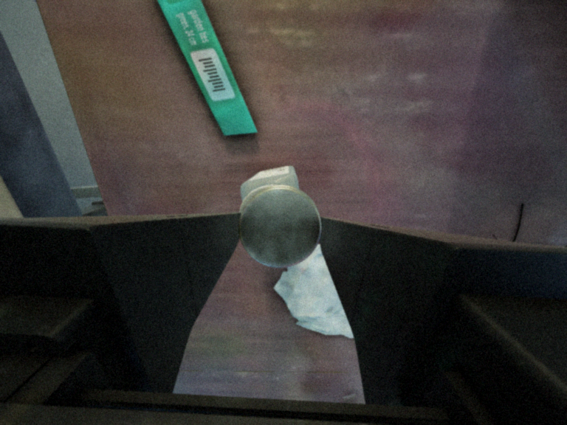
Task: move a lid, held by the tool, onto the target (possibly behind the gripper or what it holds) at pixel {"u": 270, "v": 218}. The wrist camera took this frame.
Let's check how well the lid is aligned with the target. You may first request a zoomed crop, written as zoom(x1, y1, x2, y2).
zoom(200, 130, 360, 290)
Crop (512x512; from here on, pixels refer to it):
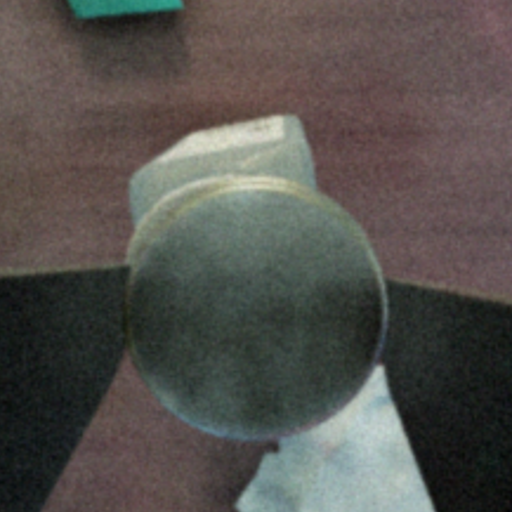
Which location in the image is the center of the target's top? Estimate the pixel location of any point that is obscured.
[223, 284]
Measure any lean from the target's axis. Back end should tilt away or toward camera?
away
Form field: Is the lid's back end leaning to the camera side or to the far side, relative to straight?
The back end leans 9° to the camera side.
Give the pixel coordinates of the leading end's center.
[256, 302]
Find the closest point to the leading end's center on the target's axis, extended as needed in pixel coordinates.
[219, 302]
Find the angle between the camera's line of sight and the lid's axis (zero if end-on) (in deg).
13 degrees
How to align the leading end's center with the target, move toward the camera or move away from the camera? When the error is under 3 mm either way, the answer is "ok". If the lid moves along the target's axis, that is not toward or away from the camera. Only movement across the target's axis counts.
ok
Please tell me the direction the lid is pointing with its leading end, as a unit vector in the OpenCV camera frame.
[0.00, -0.17, 0.99]
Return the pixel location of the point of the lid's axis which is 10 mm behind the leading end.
[255, 316]
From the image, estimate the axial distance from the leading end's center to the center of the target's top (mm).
9.2 mm
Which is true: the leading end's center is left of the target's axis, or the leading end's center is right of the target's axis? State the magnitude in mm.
Right, 6.6 mm
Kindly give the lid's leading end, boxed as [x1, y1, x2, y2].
[130, 175, 382, 421]
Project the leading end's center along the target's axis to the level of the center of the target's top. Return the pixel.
[258, 284]
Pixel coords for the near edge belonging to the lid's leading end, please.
[280, 177]
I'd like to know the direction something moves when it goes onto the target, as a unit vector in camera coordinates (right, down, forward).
[0.02, -0.31, 0.95]
